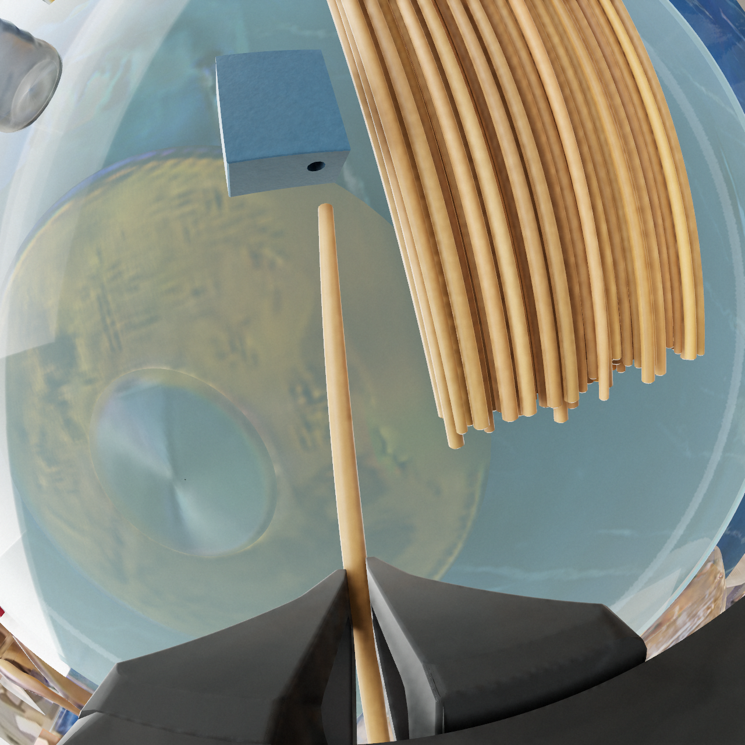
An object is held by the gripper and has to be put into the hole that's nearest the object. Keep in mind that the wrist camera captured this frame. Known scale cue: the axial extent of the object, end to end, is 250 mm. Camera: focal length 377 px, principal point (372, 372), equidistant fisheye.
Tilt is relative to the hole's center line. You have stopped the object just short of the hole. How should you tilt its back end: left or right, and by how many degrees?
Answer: Right, 8°

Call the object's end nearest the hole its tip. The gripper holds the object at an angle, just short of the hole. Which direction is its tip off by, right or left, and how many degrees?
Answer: Right, 8 degrees

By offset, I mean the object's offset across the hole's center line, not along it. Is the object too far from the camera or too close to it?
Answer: Too far from the camera, by 4.1 mm.

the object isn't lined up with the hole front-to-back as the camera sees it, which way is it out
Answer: back, away from the camera

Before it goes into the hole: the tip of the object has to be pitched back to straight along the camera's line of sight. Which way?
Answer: Toward the lens
